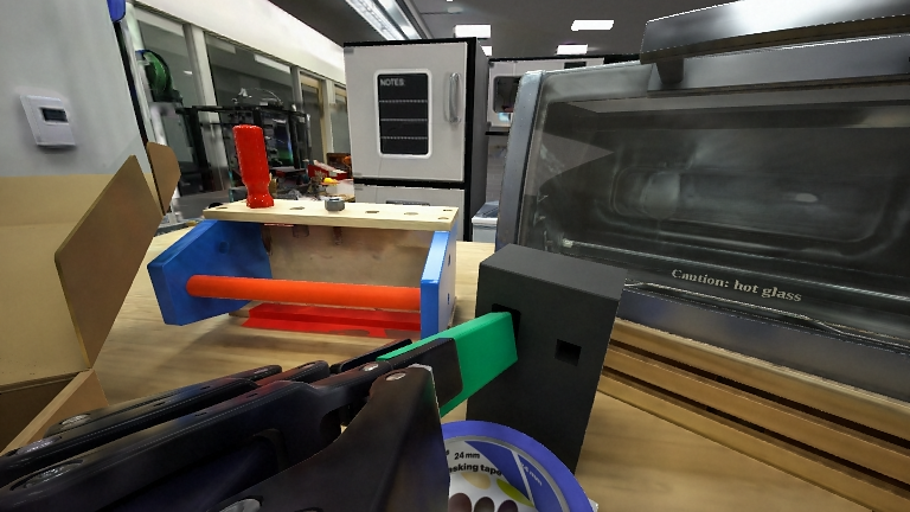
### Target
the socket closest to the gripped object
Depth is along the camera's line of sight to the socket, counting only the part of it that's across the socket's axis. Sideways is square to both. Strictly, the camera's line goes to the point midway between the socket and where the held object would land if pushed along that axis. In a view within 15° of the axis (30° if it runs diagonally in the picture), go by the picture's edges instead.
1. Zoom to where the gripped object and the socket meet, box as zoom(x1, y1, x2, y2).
zoom(380, 280, 540, 440)
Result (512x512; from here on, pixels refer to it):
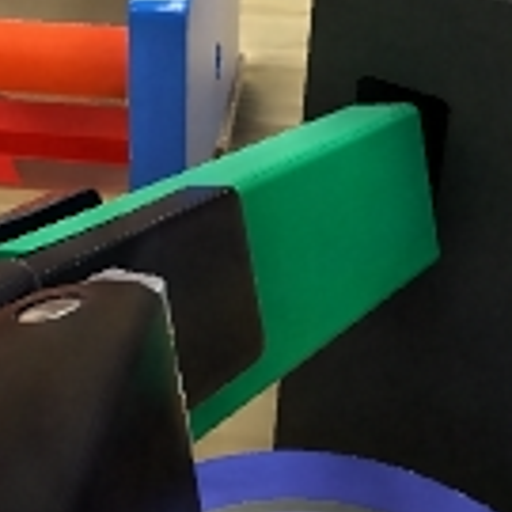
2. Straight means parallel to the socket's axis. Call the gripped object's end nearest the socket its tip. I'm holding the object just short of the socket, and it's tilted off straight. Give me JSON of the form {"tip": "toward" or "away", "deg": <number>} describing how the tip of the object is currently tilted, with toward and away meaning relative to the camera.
{"tip": "away", "deg": 8.9}
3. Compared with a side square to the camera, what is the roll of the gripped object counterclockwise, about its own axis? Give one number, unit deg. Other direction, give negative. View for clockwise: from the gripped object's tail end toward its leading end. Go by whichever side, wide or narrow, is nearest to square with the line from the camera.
-25.3
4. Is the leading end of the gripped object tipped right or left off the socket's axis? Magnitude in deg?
10.3° right
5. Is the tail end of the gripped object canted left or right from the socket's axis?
Left
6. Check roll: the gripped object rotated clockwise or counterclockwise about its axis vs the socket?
Counterclockwise
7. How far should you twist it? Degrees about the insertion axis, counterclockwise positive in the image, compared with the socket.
-21.3
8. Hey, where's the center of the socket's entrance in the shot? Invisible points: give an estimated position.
[394, 161]
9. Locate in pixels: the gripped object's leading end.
[391, 182]
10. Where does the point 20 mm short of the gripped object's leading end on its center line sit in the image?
[339, 211]
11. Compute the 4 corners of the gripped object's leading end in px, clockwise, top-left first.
[345, 105], [418, 102], [441, 262], [366, 258]
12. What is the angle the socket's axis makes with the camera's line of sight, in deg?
36.9
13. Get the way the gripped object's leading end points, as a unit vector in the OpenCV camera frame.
[0.56, -0.05, 0.83]
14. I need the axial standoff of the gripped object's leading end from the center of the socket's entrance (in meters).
0.004
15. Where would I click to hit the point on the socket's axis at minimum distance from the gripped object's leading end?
[386, 170]
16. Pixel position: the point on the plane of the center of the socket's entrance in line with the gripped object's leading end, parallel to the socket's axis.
[399, 173]
